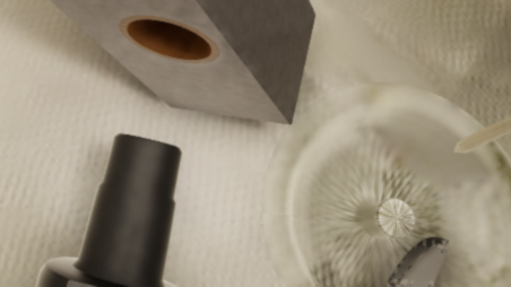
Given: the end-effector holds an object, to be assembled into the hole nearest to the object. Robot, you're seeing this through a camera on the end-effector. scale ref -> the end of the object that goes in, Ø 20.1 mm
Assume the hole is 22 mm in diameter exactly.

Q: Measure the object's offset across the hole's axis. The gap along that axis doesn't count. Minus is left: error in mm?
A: 2.6 mm

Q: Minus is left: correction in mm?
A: -2.6 mm

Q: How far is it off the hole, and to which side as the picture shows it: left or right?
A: 2.6 mm to the right

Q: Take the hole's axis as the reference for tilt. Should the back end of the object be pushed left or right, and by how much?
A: Left, 5°

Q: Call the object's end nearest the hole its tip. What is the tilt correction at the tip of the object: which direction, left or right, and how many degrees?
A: Right, 5°

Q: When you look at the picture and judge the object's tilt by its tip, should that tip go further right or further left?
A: The tip should go further right.

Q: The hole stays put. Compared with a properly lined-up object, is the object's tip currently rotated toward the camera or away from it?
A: The tip is rotated 8° toward the camera.

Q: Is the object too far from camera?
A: Yes

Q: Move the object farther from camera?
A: No

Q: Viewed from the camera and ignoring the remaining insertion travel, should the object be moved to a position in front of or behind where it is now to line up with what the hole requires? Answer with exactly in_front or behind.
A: in_front
